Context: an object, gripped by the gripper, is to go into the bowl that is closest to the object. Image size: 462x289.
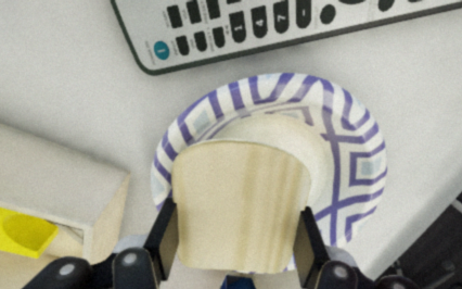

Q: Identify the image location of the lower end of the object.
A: (238, 208)
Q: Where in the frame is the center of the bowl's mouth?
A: (268, 208)
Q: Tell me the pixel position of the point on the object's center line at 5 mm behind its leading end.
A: (238, 212)
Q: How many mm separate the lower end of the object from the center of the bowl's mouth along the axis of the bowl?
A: 23.4 mm
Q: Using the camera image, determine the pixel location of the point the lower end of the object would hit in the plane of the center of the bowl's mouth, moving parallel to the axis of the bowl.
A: (237, 184)
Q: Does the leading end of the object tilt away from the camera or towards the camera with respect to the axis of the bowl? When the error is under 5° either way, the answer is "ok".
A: away
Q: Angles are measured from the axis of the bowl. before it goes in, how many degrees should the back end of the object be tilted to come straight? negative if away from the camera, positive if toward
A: -14.9°
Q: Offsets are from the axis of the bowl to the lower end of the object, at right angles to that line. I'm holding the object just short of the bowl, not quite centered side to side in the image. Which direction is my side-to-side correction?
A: Rightward.
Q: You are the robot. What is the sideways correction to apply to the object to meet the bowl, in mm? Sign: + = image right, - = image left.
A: +17.1 mm
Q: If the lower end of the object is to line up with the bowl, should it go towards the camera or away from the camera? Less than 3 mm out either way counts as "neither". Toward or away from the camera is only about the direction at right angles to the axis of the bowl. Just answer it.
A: away
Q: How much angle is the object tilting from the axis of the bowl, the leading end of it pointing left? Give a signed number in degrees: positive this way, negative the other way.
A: 1.0
